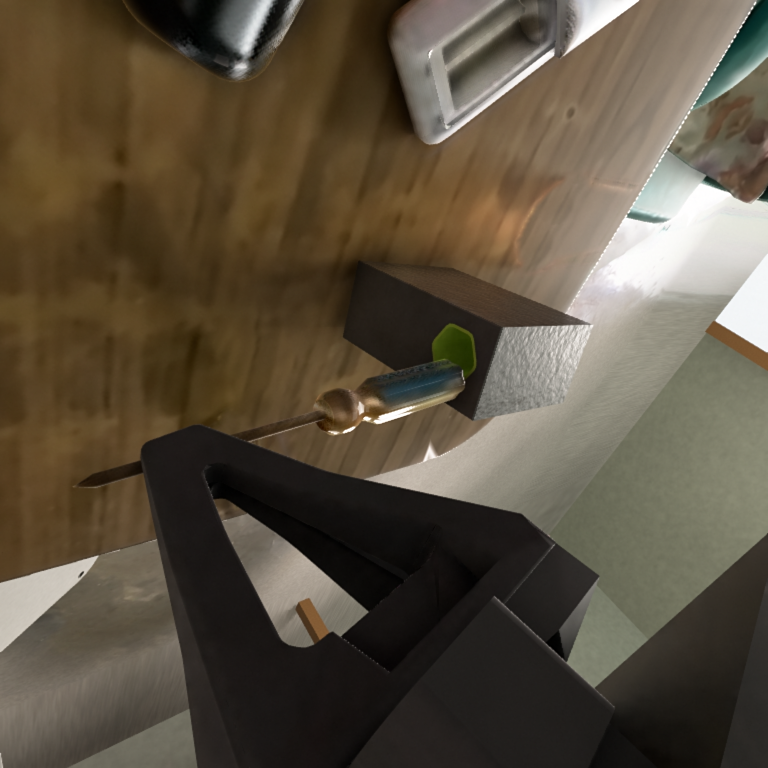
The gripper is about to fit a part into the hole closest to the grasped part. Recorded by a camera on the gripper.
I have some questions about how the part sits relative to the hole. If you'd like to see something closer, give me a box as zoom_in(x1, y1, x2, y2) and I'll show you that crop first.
zoom_in(360, 290, 550, 480)
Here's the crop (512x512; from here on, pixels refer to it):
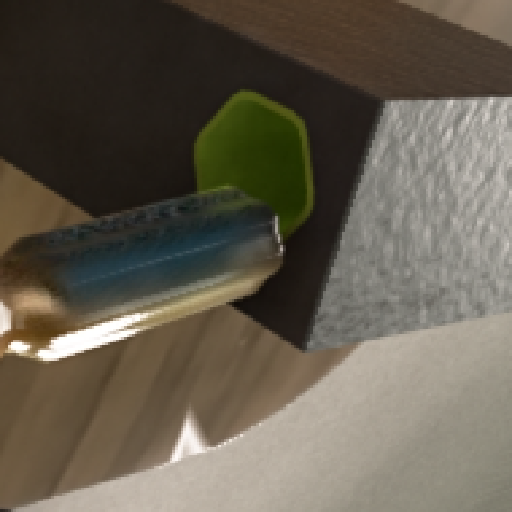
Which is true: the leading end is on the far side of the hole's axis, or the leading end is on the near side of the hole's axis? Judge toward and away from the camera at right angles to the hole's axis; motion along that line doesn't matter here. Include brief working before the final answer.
Leading end at (254, 235), hole at (251, 174)
Gap along the axis ≈ 2.0 mm
Pushed straight in, it lands at (264, 234)
Its miss has a component of 7.7 px to the near side
Scale that way ≈ 5.99 px/mm
Offset = 7.7 / 5.99 = 1.3 mm
Answer: near side
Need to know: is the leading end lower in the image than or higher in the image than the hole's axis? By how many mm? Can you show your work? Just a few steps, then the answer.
Leading end at (254, 235), hole at (251, 174)
Gap along the axis ≈ 2.0 mm
Pushed straight in, it lands at (264, 234)
Its miss has a component of 60.7 px toward the bottom of the picture
Scale that way ≈ 7.92 px/mm
Offset = 60.7 / 7.92 = 7.7 mm
Answer: lower, 7.7 mm
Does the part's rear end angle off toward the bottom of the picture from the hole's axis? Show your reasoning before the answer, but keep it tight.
Leading end at (254, 235)
30 mm back along its center line: (84, 284)
If it were straight, that would be at (75, 256)
The difference has a component of 29.1 px toward the bottom of the picture
At about 8.96 px/mm, that's 29.1 / 8.96 = 3.2 mm
Its rear end leans asin(3.2 / 30) = 6° that way, so its leading end points toward the top of the picture
Answer: yes
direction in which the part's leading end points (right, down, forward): [0.72, -0.19, 0.67]
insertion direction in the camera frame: [0.75, -0.09, 0.66]
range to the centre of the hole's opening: 18.8 cm
